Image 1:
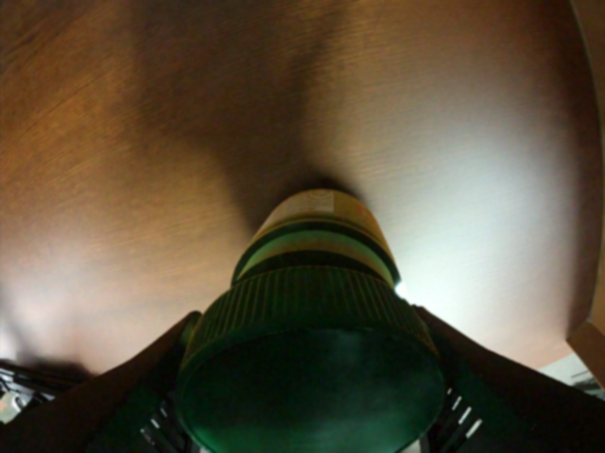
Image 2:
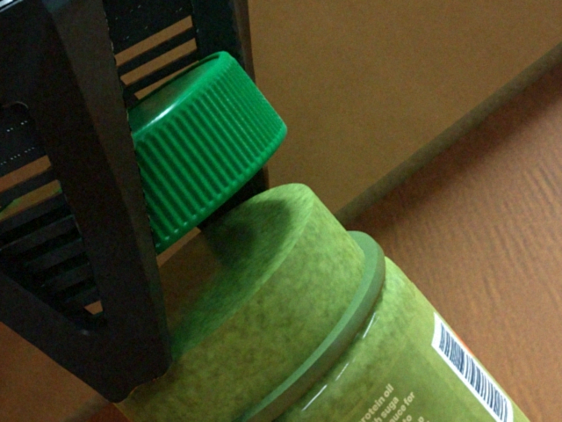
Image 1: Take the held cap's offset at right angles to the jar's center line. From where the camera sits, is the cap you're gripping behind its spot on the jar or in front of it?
Behind
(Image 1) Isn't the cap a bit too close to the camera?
No
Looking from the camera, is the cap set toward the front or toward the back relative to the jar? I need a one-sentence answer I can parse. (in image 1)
It is set toward the back.
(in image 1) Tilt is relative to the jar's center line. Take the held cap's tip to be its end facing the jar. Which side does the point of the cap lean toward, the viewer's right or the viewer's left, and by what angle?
The viewer's left, 8°
